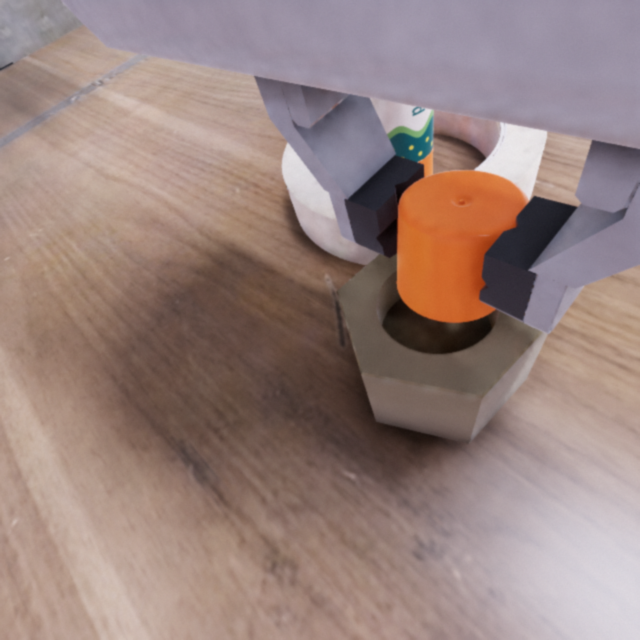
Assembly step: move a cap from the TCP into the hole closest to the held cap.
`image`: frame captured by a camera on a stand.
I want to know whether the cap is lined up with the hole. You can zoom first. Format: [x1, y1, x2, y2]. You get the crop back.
[320, 110, 620, 410]
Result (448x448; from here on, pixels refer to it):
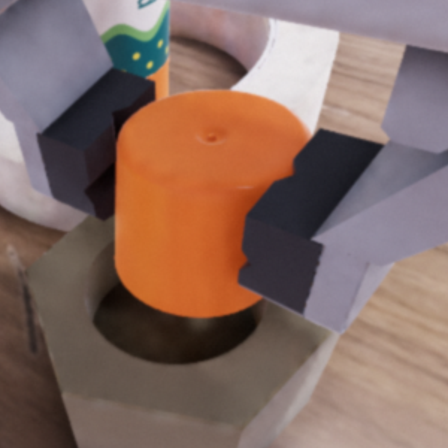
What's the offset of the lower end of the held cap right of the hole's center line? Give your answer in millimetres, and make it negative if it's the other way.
3.3
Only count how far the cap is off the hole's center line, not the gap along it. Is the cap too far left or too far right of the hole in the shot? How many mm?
Right, 3.3 mm
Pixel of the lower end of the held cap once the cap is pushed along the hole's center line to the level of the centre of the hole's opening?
[191, 285]
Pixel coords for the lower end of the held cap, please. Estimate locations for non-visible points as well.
[193, 259]
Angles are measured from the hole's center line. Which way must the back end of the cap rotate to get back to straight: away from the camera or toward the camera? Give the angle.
Toward the camera, 8°
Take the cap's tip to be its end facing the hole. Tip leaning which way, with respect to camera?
Toward the camera.
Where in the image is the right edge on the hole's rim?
[268, 290]
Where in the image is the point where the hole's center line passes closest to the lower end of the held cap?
[173, 260]
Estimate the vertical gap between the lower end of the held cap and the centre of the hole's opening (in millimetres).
7.7
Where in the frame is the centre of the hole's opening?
[172, 286]
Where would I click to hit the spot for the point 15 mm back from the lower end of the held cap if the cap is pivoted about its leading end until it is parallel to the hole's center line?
[198, 197]
